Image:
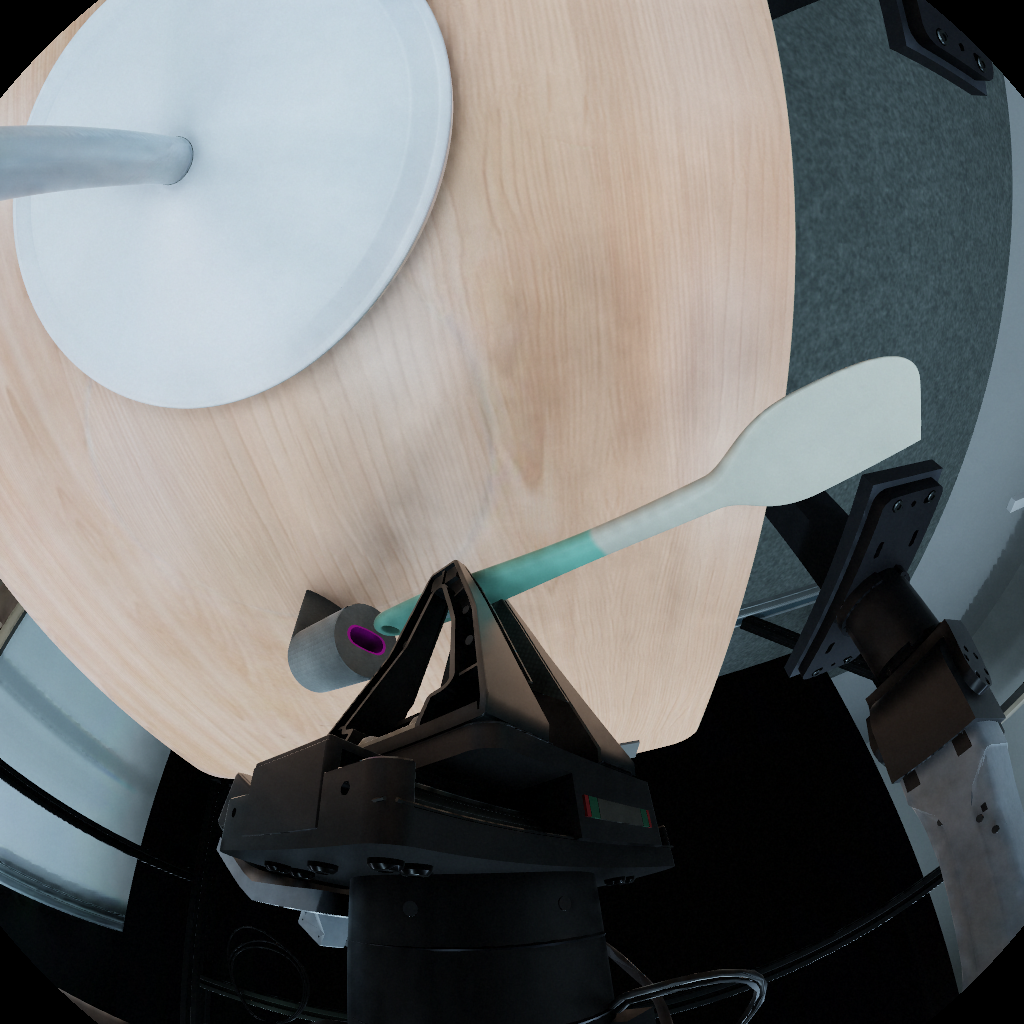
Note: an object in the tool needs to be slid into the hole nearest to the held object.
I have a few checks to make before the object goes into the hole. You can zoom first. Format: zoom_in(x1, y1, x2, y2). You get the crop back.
zoom_in(310, 570, 420, 680)
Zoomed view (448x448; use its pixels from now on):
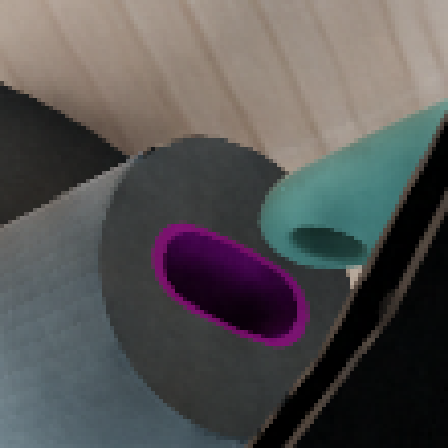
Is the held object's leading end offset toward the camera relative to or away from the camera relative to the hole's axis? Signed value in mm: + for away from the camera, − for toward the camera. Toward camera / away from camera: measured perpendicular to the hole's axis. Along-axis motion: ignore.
-2
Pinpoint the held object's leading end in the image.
[283, 238]
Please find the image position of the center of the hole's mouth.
[231, 285]
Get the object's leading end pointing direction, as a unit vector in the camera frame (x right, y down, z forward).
[-0.78, 0.39, 0.48]
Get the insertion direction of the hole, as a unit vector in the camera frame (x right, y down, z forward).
[-0.77, 0.42, 0.48]
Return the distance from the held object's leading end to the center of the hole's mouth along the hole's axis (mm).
15
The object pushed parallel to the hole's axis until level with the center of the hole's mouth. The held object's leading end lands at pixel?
[206, 271]
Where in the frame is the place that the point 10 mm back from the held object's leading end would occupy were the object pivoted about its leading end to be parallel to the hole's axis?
[341, 213]
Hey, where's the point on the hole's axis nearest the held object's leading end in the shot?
[310, 253]
